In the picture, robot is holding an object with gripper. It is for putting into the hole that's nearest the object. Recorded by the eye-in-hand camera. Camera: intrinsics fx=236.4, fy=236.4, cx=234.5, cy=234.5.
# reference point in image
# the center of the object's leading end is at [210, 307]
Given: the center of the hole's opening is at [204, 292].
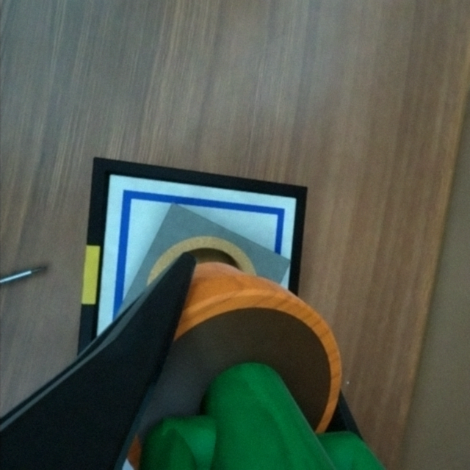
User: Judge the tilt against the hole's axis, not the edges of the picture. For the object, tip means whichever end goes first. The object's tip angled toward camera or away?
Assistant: toward
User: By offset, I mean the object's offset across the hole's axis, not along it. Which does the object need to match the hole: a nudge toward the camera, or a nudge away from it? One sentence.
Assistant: It needs a nudge toward the camera.
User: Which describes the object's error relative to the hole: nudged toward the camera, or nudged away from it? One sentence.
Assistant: It's nudged away from the camera.
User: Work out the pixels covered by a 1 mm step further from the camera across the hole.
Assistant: 1.7
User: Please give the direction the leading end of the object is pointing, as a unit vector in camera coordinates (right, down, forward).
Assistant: [-0.25, -0.13, 0.96]
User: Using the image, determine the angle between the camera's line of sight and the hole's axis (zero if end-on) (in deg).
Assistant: 16 deg
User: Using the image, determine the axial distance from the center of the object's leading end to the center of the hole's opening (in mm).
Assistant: 22.4 mm
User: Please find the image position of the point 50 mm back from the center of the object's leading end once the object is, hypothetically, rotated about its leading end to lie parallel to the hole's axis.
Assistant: [231, 367]
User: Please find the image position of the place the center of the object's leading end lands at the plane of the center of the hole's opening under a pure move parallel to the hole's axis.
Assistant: [205, 294]
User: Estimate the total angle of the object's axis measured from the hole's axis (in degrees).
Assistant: 6 deg
